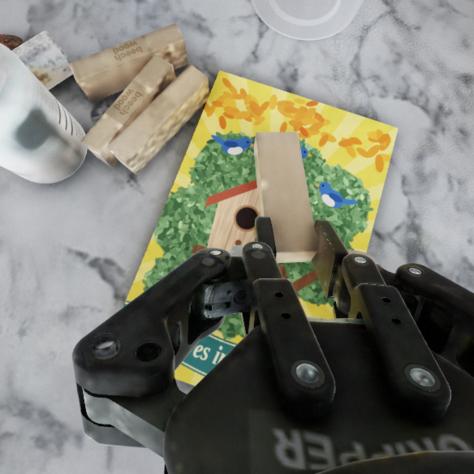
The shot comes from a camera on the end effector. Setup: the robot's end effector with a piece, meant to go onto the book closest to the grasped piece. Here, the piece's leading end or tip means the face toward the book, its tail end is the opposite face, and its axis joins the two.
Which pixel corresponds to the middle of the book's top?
[264, 230]

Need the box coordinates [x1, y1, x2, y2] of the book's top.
[103, 69, 399, 432]

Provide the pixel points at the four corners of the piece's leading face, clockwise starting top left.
[253, 148], [292, 147], [311, 262], [264, 264]

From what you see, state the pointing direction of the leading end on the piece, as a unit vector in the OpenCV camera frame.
[-0.07, 0.46, 0.89]

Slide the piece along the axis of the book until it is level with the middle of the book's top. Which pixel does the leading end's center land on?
[274, 209]

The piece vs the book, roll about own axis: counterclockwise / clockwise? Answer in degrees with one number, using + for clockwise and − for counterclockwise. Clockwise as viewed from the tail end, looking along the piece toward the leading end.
-22

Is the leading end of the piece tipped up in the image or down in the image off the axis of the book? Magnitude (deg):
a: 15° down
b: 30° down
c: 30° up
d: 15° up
a

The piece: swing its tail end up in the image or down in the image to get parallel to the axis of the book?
Down

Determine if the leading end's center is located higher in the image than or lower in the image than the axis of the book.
Higher

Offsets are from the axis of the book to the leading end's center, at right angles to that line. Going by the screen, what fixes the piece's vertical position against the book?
Bring it lower
